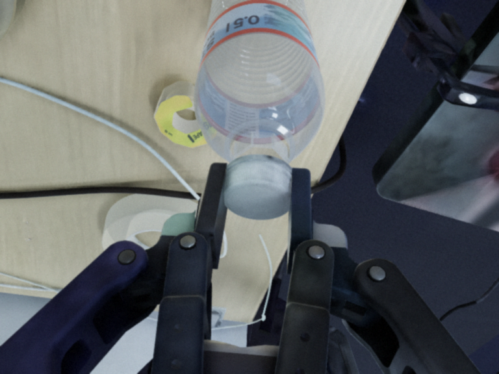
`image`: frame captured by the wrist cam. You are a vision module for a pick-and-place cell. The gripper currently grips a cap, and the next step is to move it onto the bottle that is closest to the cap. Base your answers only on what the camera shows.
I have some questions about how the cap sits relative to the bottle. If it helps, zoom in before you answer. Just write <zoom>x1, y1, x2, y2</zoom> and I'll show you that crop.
<zoom>200, 100, 320, 220</zoom>
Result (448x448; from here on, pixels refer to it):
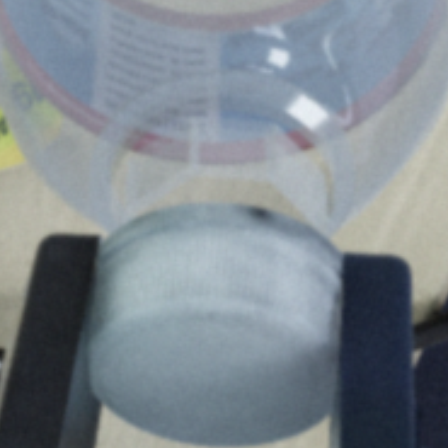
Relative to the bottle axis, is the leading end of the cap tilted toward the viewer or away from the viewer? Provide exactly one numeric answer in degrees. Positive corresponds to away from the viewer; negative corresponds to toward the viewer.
-10
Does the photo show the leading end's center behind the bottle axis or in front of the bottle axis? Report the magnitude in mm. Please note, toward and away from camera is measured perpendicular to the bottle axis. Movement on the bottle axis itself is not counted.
Behind, 1.7 mm
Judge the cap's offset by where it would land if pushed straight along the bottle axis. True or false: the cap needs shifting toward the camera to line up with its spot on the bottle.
True
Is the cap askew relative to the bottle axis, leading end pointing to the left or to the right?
Right
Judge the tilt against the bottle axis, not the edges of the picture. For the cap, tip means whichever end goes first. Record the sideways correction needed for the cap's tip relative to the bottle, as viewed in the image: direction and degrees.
Left, 4°
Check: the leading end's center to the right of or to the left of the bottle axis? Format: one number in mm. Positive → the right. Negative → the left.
-0.1
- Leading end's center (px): (221, 287)
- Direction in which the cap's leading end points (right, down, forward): [0.08, -0.81, 0.58]
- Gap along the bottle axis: 4.7 mm
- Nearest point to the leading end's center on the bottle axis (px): (223, 276)
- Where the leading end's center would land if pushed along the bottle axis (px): (221, 258)
